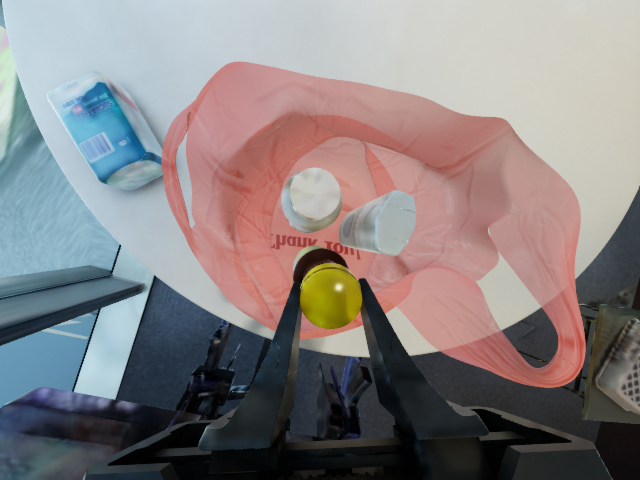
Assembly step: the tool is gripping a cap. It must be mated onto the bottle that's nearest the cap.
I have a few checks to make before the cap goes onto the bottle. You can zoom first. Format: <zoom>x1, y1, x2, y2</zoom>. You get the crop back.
<zoom>270, 250, 380, 360</zoom>
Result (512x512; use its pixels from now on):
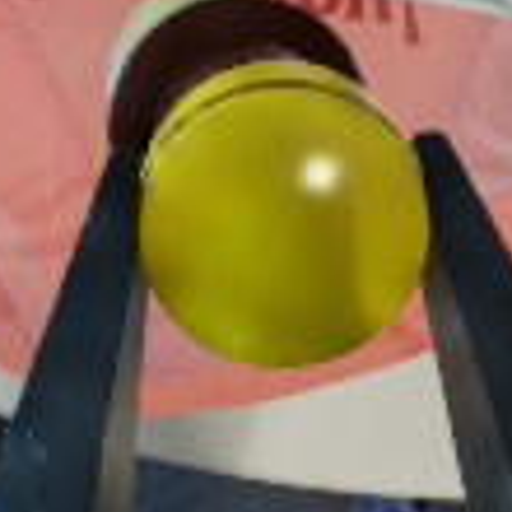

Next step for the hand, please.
Tilt the cap's rear end 6° right and 9° up in the image, pivoting on its leading end. Move the cap 0.0025 m up in the image. Then guide it straight on.
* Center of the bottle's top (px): (263, 157)
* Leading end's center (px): (278, 190)
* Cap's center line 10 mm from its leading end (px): (282, 221)
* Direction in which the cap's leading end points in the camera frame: [-0.01, -0.16, 0.99]

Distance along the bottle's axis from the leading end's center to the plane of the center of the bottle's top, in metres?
Unclear at this size: probably 0.0070 to 0.0230 m. A closer look would settle it.
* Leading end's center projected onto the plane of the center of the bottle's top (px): (267, 173)
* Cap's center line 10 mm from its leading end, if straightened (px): (290, 210)
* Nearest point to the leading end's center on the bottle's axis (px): (274, 174)
